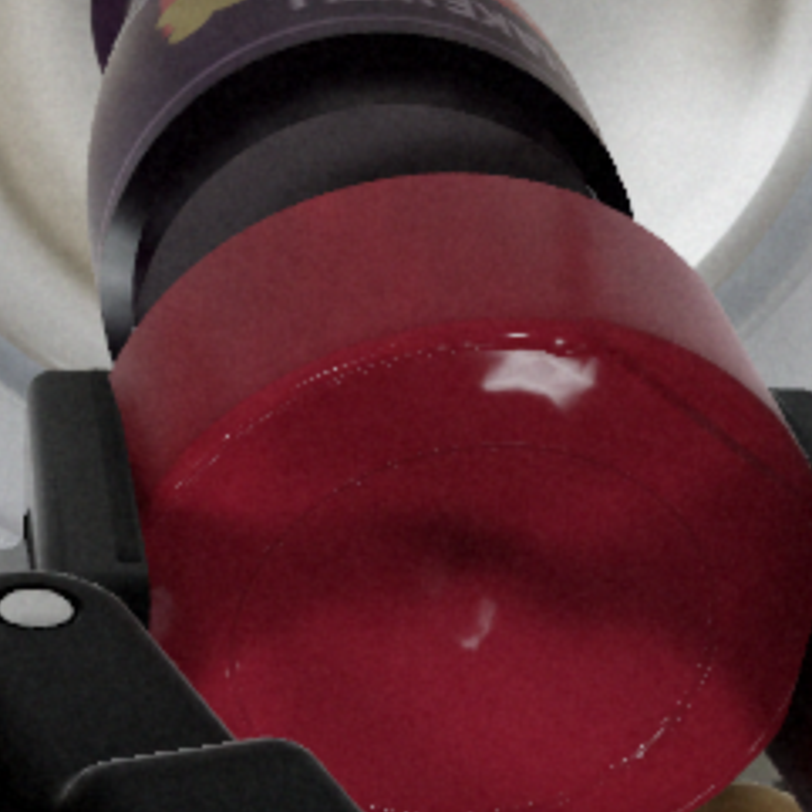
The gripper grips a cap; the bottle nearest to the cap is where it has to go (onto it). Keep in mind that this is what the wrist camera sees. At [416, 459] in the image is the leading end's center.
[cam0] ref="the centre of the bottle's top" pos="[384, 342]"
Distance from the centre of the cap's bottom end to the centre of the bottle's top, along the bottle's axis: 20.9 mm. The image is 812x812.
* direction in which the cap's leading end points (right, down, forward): [-0.01, -0.50, 0.87]
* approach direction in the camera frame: [0.04, -0.36, 0.93]
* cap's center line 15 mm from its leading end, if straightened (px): [447, 558]
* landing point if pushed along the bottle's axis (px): [381, 345]
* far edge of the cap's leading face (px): [490, 695]
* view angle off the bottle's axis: 25°
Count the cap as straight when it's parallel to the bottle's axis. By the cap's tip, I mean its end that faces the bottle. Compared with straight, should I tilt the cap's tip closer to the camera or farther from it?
Farther from the camera.
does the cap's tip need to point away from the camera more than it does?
yes
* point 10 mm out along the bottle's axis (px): [401, 394]
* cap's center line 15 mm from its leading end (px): [454, 586]
